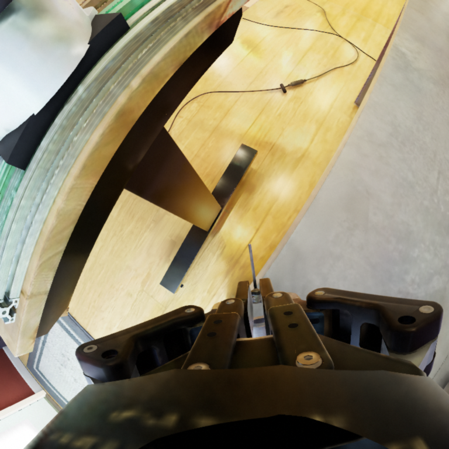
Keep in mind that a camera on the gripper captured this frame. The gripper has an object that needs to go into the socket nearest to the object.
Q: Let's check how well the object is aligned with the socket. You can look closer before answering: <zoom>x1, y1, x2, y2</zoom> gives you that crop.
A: <zoom>220, 250, 320, 350</zoom>
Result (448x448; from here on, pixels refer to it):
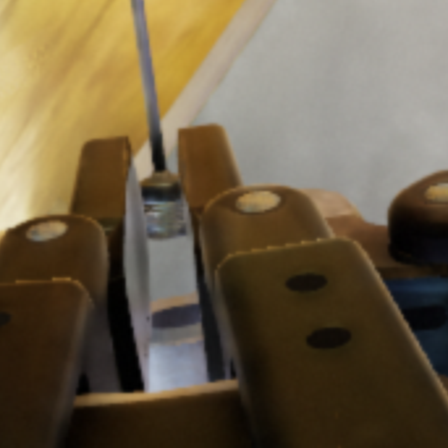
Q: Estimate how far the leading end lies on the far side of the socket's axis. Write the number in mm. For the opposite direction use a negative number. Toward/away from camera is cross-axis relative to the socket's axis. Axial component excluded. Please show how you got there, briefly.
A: Leading end at (168, 233), socket at (180, 316)
Gap along the axis ≈ 11.1 mm
Pushed straight in, it lands at (179, 306)
Its miss has a component of 10.0 px farther from the camera
Scale that way ≈ 1.86 px/mm
Offset = 10.0 / 1.86 = 5.4 mm
=> +5.4
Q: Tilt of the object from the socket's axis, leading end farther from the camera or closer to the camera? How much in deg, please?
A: 3° farther
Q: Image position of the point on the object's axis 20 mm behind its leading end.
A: (150, 98)
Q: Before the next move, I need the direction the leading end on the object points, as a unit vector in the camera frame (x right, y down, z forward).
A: [0.14, 0.98, -0.11]
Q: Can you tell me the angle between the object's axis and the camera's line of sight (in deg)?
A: 76
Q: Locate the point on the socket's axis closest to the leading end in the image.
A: (168, 241)
